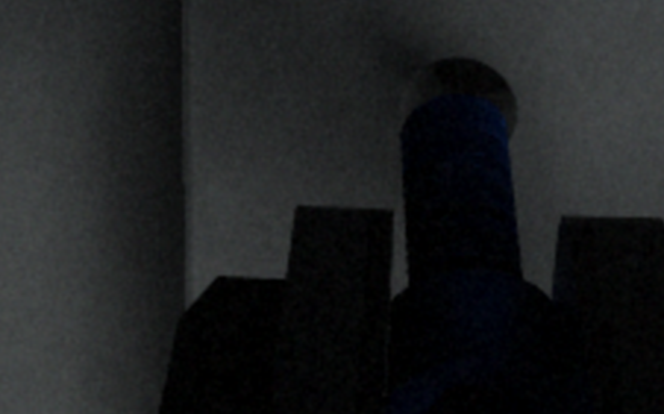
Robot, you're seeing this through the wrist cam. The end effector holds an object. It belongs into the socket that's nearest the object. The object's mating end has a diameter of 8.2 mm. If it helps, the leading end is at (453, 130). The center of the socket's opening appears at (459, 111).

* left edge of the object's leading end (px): (400, 125)
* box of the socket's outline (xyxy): [403, 59, 515, 162]
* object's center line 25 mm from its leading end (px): (473, 381)
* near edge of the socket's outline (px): (471, 60)
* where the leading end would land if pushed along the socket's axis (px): (459, 106)
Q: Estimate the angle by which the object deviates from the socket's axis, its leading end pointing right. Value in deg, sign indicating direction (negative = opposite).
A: -13
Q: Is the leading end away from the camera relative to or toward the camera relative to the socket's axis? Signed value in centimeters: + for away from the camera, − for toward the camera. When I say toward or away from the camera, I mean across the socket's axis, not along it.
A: 0.0
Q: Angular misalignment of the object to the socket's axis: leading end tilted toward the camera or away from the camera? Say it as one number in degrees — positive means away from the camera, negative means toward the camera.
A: -16
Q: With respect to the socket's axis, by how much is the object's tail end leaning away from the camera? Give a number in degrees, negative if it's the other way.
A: 16
